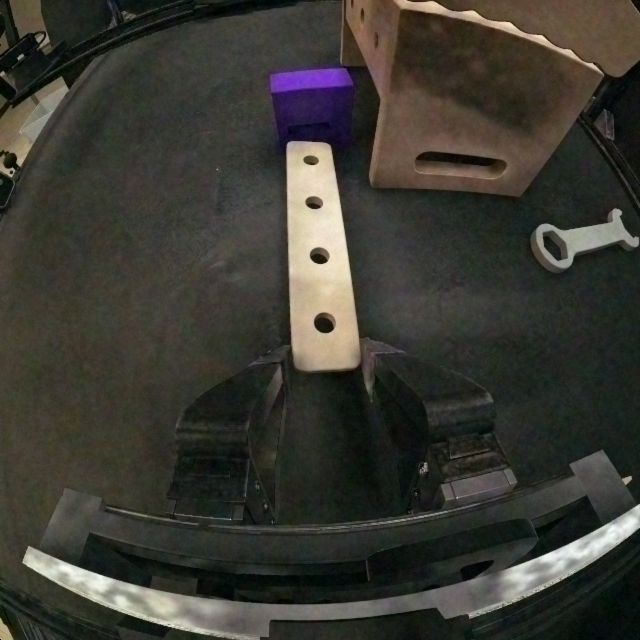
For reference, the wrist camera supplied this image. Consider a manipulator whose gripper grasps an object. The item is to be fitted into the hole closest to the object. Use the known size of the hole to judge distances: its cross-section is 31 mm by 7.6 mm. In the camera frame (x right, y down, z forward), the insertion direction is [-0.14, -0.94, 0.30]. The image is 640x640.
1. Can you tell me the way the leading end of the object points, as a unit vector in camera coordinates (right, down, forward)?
[-0.07, -0.93, 0.35]
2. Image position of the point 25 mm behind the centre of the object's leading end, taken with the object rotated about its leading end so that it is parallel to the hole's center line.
(312, 168)
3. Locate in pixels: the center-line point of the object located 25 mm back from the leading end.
(310, 167)
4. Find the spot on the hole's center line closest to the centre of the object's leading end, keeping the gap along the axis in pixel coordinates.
(311, 140)
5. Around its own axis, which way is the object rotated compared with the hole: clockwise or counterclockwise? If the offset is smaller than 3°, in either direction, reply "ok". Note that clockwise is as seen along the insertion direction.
Clockwise
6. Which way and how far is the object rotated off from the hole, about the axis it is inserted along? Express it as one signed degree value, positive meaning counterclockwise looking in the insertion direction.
-8°
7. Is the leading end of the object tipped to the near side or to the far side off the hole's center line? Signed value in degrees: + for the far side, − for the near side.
3
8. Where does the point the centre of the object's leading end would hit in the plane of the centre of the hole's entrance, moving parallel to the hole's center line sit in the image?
(305, 131)
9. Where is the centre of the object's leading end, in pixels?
(308, 144)
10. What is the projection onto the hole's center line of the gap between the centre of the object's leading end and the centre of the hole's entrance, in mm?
15
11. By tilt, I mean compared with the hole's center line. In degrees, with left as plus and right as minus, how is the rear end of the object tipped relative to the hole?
+3°
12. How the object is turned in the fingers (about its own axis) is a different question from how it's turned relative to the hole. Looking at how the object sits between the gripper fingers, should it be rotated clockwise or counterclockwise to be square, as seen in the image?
Counterclockwise
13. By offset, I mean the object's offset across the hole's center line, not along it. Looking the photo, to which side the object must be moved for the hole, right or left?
Right
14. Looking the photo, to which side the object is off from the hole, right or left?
Left
